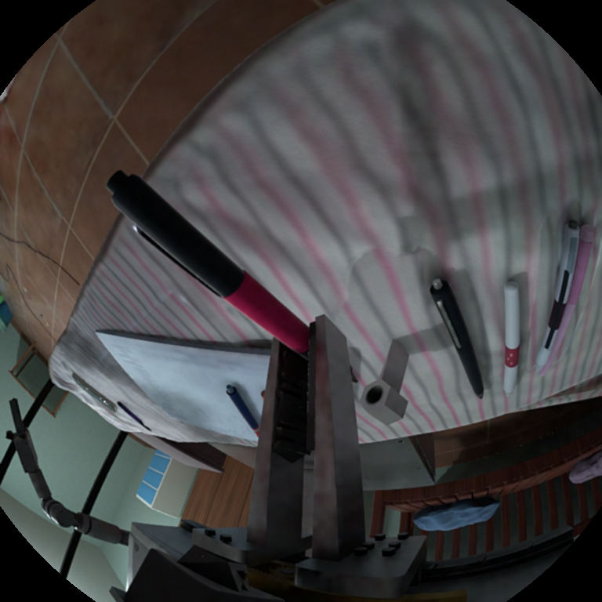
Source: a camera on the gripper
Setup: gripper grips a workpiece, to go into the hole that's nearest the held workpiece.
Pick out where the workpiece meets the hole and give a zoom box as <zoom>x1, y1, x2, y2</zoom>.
<zoom>300, 330, 400, 430</zoom>
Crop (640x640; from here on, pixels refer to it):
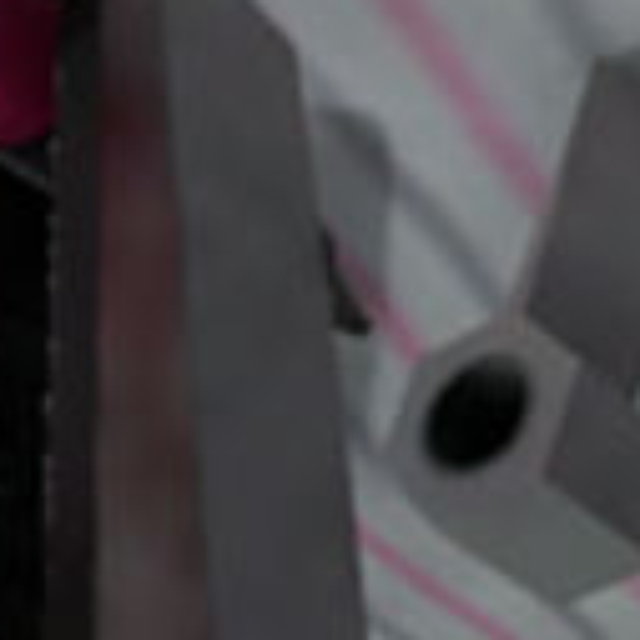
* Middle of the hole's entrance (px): [475, 414]
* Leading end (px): [362, 326]
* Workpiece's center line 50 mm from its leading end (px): [46, 86]
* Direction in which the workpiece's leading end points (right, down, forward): [0.56, 0.54, 0.63]
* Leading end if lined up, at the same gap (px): [361, 329]
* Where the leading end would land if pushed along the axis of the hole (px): [475, 412]

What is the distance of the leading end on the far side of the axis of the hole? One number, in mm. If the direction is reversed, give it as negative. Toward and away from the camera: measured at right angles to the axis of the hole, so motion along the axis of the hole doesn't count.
0

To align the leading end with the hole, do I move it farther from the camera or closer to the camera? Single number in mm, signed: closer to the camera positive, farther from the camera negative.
0

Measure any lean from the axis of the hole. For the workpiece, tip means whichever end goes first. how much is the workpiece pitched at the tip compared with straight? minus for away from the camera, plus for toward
-21°

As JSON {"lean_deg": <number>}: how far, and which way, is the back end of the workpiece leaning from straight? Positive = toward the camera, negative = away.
{"lean_deg": 21}
